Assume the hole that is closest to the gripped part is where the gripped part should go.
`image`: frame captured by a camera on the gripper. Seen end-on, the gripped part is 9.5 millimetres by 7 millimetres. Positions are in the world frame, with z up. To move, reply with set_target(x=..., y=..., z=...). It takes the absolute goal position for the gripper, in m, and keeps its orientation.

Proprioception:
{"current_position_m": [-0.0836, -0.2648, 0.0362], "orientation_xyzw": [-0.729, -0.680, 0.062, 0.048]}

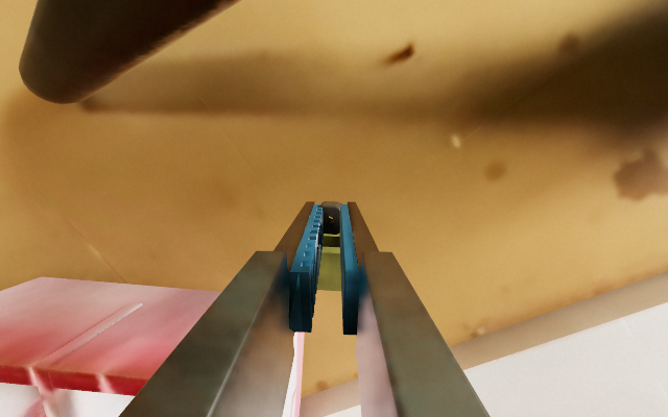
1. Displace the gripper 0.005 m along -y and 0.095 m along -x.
set_target(x=-0.1786, y=-0.2698, z=0.0362)
